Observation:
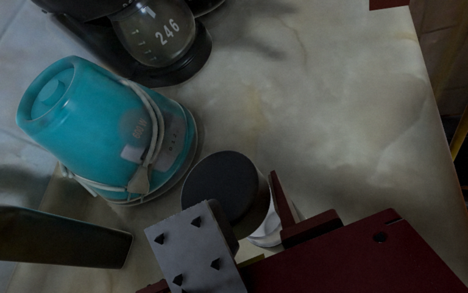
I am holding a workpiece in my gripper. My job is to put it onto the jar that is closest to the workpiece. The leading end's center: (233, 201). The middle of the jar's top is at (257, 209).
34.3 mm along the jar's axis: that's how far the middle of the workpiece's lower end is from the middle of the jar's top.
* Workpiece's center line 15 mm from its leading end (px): (222, 192)
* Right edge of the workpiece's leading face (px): (271, 195)
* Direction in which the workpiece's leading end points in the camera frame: [0.43, 0.51, 0.75]
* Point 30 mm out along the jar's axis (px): (242, 198)
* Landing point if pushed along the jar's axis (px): (252, 213)
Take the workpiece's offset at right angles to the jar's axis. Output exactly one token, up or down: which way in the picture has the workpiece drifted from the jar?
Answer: down
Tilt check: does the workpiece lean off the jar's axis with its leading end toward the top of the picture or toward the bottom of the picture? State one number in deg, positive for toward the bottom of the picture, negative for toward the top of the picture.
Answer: 5.3
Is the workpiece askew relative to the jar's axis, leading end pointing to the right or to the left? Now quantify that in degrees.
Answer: 1.7 deg right
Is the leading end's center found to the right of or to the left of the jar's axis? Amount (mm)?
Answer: 4 mm left
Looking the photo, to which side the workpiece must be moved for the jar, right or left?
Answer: Right
